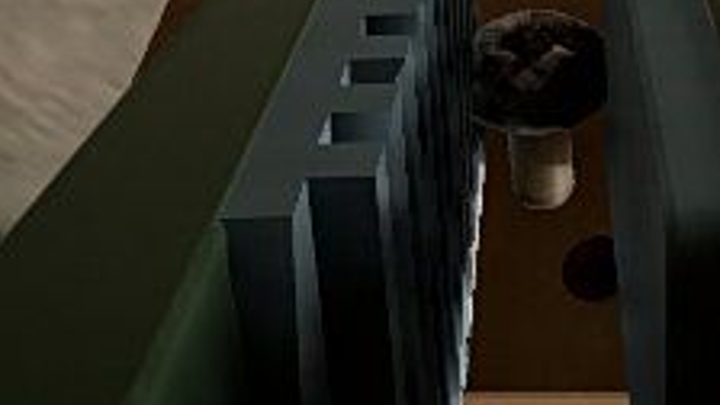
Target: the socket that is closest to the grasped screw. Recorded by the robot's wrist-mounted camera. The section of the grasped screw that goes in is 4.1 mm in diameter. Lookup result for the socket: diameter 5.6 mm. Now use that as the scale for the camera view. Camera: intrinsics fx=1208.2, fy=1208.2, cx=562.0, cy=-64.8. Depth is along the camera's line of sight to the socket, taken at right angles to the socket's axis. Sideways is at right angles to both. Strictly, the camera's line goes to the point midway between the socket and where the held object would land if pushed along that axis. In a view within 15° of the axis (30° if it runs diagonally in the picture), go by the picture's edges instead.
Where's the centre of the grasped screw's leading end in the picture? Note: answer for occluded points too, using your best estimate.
(543, 188)
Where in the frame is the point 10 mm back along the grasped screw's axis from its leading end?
(534, 82)
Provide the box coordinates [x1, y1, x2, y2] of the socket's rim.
[561, 235, 630, 301]
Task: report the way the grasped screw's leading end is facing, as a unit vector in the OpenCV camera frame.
[0.05, 0.80, 0.60]
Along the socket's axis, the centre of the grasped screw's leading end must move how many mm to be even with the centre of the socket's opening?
15.3 mm
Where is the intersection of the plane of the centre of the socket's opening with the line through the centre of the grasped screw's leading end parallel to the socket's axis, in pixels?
(601, 294)
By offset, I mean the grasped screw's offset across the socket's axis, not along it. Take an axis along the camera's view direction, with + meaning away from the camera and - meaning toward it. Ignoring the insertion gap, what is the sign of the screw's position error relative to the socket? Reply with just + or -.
-
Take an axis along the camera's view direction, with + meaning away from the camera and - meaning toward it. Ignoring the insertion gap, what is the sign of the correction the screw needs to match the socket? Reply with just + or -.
+
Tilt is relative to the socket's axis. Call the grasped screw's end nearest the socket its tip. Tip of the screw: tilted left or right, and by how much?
Left by 16°
